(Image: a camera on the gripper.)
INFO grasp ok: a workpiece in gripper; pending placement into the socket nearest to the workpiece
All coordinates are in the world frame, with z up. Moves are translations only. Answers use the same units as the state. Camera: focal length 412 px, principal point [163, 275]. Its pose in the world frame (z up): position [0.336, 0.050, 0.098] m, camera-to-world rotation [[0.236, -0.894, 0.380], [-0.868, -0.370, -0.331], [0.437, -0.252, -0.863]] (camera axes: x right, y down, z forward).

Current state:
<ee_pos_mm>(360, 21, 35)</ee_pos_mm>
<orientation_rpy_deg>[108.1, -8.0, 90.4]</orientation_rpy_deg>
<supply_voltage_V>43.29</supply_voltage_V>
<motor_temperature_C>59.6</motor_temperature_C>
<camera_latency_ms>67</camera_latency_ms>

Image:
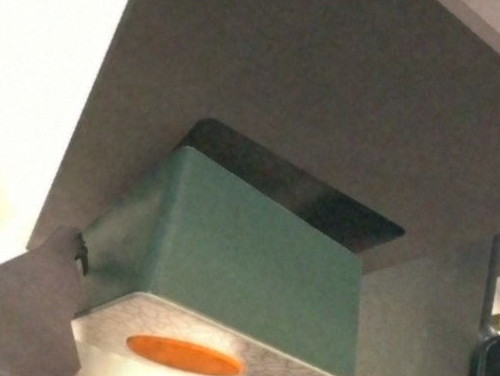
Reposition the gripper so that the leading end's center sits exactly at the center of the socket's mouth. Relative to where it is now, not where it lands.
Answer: (4, -4, 2)
